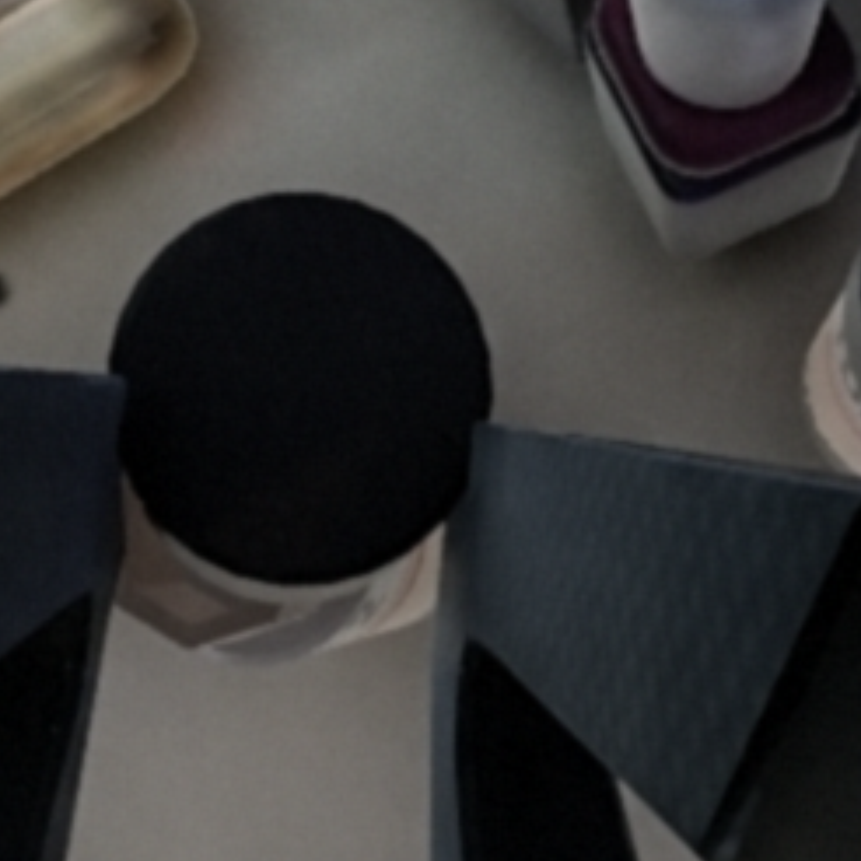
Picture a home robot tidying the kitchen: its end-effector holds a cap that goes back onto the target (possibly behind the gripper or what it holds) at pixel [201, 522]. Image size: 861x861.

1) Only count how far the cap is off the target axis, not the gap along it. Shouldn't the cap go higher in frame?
No

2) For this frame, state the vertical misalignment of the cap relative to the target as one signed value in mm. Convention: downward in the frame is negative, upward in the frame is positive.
+5 mm

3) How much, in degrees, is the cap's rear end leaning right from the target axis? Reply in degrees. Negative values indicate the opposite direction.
14.6

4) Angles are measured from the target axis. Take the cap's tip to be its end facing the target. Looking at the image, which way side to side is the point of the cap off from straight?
Left

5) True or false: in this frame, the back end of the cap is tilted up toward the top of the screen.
True

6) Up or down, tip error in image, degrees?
Down 5.0°
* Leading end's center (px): (292,425)
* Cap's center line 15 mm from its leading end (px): (300,380)
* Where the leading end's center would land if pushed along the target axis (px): (326,435)
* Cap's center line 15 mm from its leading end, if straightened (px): (225,407)
